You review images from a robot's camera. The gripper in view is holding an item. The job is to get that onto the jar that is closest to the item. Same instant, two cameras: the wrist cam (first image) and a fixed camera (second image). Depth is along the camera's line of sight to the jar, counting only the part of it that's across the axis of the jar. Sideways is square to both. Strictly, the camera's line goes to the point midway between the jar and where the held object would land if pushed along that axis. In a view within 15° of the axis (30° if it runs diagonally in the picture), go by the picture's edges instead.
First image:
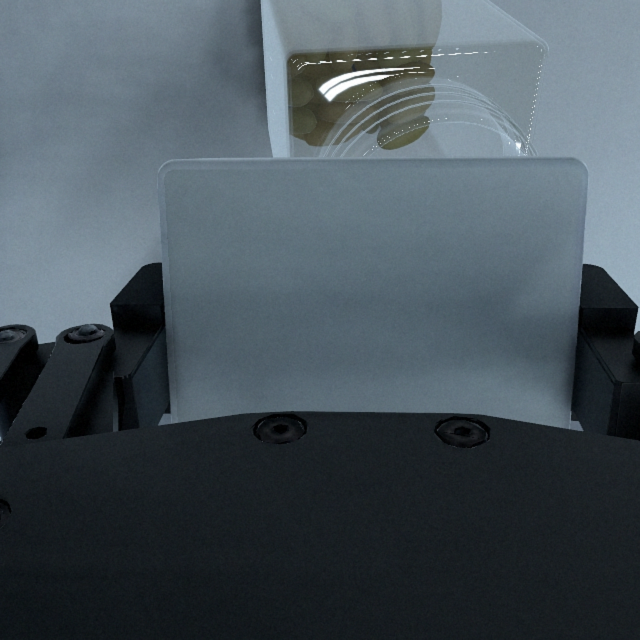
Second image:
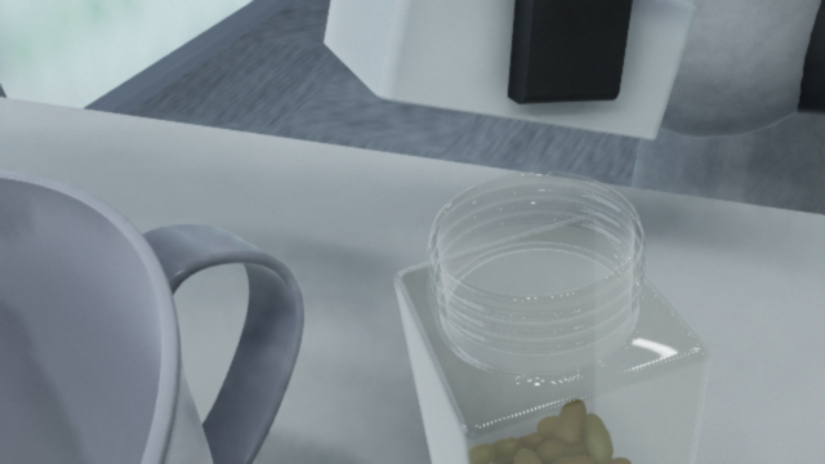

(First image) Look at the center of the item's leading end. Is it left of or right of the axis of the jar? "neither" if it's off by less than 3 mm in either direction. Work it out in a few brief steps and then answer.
Leading end at (368, 325), jar at (438, 224)
Gap along the axis ≈ 26.5 mm
Pushed straight on, it lands at (345, 247)
Its miss has a component of 94.9 px left
Scale that way ≈ 4.96 px/mm
Offset = 94.9 / 4.96 = 19.1 mm
Answer: left

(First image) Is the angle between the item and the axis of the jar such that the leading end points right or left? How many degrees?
1 degree right

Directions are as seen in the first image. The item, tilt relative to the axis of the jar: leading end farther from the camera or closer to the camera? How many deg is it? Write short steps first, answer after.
Leading end at (368, 325)
20 mm back along its center line: (367, 357)
If it were straight, that would be at (391, 403)
The difference has a component of 43.2 px closer to the camera
At about 4.96 px/mm, that's 43.2 / 4.96 = 8.7 mm
Its back end leans asin(8.7 / 20) = 26° that way, so its leading end points farther from the camera
Answer: 26 degrees farther
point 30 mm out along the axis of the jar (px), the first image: (483, 309)
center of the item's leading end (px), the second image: (475, 87)
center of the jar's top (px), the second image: (533, 228)
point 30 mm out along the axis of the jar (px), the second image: (526, 105)
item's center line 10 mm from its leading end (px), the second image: (486, 40)
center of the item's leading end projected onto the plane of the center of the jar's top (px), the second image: (485, 188)
